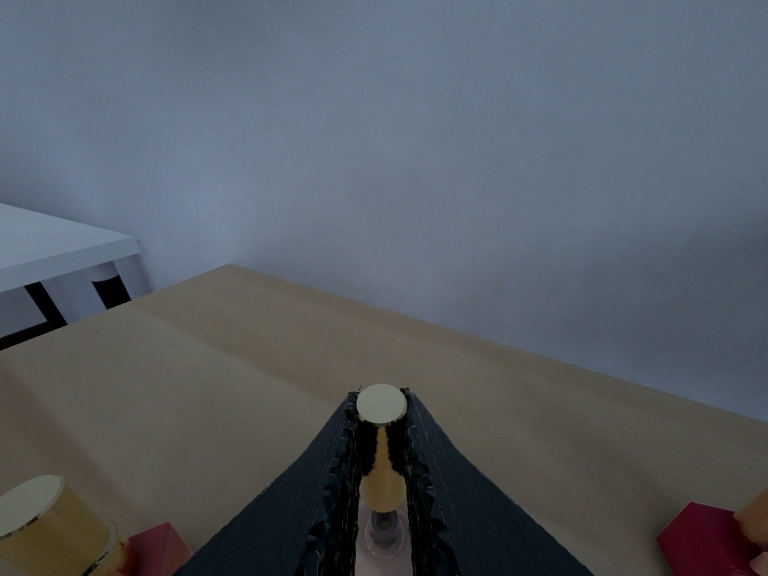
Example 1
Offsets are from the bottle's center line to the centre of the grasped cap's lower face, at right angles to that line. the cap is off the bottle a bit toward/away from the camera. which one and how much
away, 2 mm

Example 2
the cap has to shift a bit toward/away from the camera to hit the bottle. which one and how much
toward, 2 mm

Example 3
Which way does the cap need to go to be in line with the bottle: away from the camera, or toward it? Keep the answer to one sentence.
It needs to go toward the camera.
